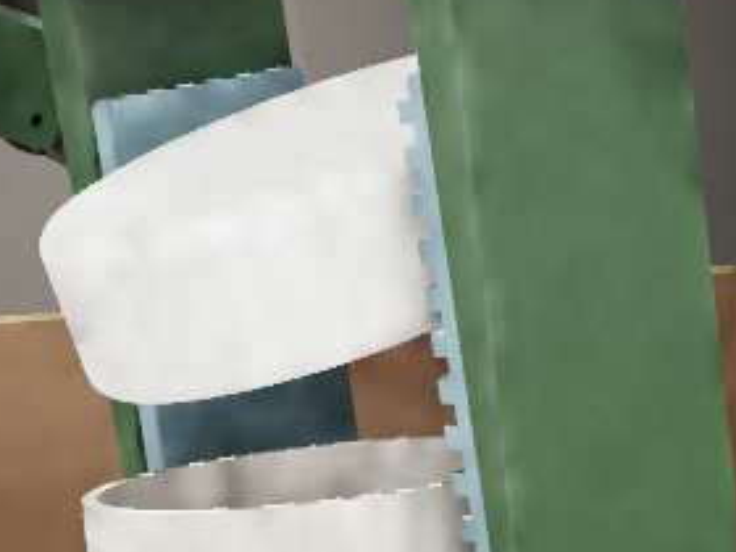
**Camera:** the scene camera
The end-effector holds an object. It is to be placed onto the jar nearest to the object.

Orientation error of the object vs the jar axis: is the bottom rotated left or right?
right
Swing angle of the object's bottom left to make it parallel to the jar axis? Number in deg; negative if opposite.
13.2
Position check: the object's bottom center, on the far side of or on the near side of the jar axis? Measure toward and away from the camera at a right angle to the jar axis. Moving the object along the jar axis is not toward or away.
far side
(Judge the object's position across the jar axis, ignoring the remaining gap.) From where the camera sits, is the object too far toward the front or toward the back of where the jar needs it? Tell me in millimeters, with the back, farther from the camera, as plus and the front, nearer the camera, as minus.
+4.2 mm
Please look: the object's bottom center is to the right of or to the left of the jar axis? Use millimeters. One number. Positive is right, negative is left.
5.1
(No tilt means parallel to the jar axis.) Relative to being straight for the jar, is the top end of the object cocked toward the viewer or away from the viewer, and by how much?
Toward the viewer, 8.7°
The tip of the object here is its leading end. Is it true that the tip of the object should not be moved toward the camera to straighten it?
No
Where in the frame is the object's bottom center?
[352, 295]
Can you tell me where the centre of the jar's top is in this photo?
[316, 472]
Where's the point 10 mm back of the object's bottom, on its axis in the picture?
[316, 194]
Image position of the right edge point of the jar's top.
[554, 445]
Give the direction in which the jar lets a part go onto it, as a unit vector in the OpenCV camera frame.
[0.12, 0.99, 0.06]
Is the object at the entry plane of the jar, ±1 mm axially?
no
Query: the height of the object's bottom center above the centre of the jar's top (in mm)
15.2 mm
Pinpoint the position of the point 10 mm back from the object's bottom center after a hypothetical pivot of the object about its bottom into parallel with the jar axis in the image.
[340, 187]
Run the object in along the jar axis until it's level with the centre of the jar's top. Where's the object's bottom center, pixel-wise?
[371, 460]
